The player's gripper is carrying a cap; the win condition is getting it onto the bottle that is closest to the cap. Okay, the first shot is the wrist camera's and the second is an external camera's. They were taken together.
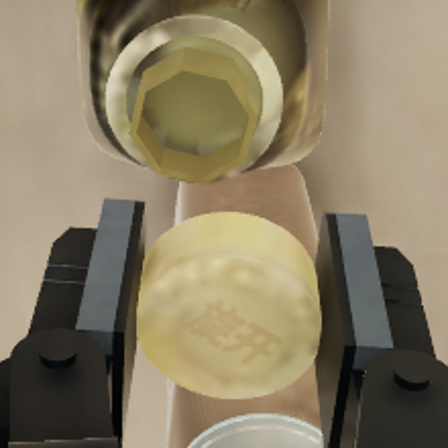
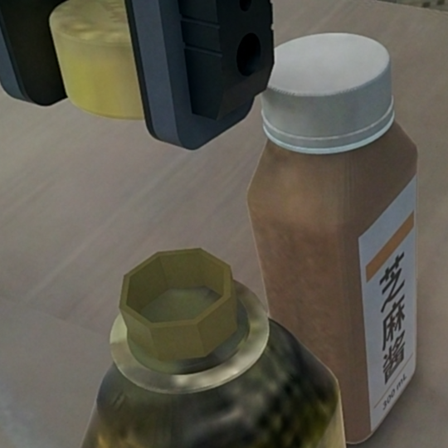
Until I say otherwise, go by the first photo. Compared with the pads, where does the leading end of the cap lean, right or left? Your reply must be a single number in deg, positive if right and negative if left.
1
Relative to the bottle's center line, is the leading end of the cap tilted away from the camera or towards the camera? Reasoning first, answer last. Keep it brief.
If it were straight, the cap would be seen about 29° from end-on
It's seen about 36° from end-on
Its back end leans 36 - 29 = 7° away from the camera, so its leading end points towards the camera
=> towards
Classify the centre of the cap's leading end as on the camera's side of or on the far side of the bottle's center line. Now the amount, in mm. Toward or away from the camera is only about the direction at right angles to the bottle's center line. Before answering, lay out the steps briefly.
The first photo: leading end at (227, 282), bottle at (192, 125)
The second photo: leading end at (148, 90), bottle at (176, 285)
Let g be the gap along the axis, d the offset away from the first photo's camera, and s the offset to the right in the first photo
s ≈ 8.8 mm
In the first photo it looks 25.0 mm out along the axis: 0.36 g + 0.93 d - 0.05 s = 25.0
In the second photo it looks 36.9 mm out along the axis: 0.73 g + 0.43 d + 0.52 s = 36.9
Solving: g = 36.5 mm, d = 13.2 mm
=> far side, 13.2 mm
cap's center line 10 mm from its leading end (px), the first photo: (225, 319)
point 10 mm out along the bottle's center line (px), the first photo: (190, 144)
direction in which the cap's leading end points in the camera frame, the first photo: [0.04, -0.56, 0.83]
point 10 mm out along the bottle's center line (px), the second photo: (166, 250)
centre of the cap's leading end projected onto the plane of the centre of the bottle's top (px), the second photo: (184, 235)
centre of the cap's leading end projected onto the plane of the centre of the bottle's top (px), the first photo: (231, 194)
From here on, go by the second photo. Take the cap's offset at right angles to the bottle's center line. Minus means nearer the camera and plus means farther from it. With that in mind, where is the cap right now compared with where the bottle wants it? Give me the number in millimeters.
+15.5 mm
